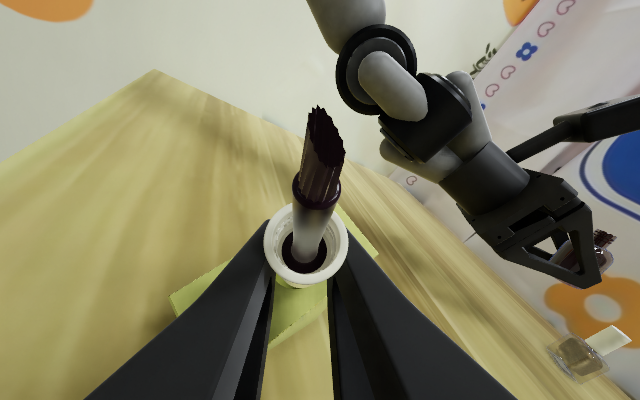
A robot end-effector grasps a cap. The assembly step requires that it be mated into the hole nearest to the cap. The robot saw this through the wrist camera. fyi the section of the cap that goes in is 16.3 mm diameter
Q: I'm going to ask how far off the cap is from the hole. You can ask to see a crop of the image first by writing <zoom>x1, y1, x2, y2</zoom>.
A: <zoom>200, 170, 380, 350</zoom>
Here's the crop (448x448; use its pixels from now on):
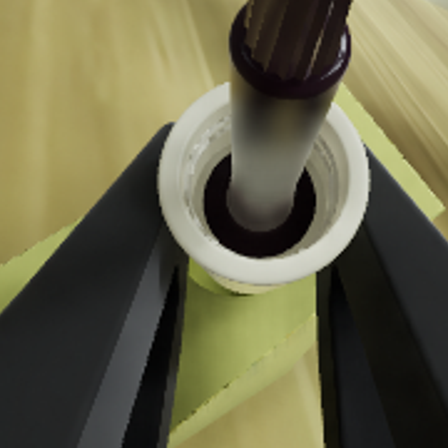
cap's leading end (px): (252, 235)
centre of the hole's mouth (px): (238, 228)
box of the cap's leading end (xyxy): [197, 181, 306, 294]
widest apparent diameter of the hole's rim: 130 px
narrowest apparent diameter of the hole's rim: 127 px
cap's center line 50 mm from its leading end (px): (272, 140)
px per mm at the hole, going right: 6.3
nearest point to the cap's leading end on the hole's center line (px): (242, 215)

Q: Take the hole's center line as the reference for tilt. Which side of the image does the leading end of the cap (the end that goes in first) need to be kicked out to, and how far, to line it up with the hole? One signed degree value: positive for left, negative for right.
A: 3.1°

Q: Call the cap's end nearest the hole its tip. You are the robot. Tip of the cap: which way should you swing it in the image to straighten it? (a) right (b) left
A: b

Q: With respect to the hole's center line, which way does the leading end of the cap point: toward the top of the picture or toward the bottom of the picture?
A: up

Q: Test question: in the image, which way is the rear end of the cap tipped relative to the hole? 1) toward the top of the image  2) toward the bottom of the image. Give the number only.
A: 2

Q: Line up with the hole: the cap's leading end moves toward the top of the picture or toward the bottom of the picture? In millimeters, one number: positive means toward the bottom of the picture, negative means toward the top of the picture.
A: -2.8

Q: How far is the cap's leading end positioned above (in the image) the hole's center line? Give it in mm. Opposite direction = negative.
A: -2.8

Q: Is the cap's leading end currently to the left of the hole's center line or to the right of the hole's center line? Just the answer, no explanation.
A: right

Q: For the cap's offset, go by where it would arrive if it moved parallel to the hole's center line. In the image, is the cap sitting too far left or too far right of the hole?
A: Right
